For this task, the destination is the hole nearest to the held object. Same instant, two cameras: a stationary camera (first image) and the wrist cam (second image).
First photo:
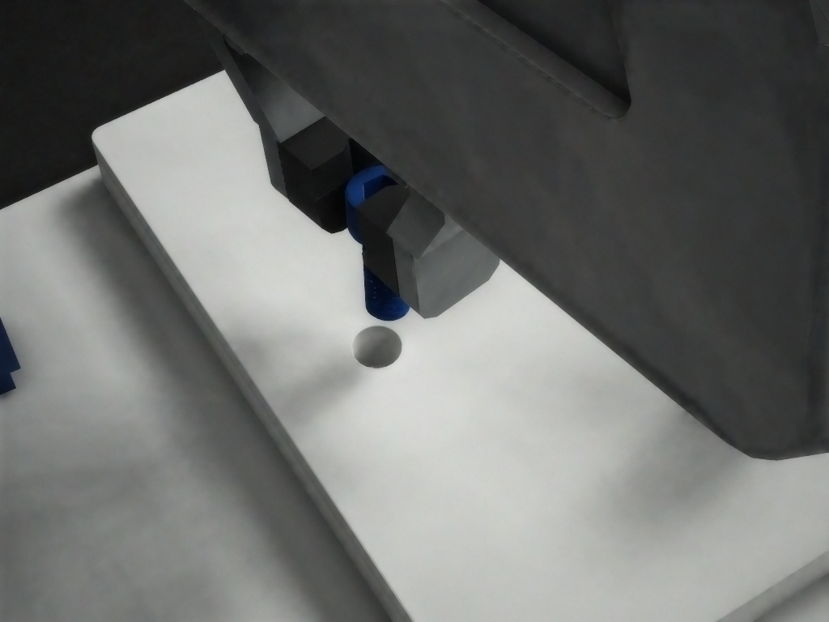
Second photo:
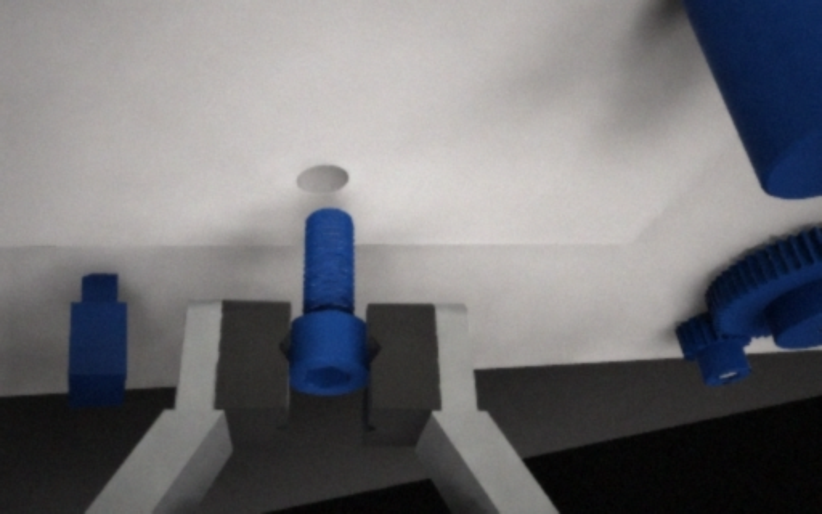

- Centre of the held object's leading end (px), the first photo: x=388, y=306
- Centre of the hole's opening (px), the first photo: x=376, y=346
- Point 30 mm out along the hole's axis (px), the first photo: x=372, y=250
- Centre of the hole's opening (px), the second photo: x=322, y=180
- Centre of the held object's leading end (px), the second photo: x=329, y=222
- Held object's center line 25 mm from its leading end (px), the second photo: x=328, y=358
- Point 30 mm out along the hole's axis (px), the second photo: x=343, y=338
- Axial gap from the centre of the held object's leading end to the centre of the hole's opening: 10.4 mm
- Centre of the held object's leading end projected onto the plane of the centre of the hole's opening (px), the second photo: x=323, y=171
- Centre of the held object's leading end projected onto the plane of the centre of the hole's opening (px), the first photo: x=389, y=337
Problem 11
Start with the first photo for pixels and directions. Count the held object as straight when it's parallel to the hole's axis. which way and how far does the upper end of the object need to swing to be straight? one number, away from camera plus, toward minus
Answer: -9°
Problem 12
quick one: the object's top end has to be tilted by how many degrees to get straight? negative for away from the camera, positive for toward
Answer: +9°
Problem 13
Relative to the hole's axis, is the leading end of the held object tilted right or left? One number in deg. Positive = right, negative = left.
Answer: 0
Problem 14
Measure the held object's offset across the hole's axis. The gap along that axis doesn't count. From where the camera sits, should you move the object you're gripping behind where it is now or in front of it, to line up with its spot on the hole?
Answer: In front
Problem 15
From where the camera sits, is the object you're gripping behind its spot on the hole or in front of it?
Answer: Behind
